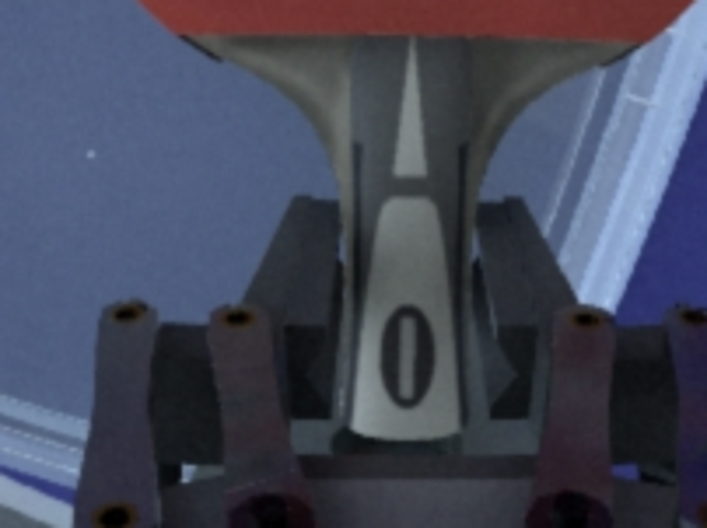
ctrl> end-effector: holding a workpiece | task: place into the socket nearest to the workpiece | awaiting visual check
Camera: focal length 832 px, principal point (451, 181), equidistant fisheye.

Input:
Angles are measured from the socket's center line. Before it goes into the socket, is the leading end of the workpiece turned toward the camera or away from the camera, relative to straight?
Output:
away
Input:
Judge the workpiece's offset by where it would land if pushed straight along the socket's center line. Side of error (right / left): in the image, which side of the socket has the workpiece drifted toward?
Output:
Right
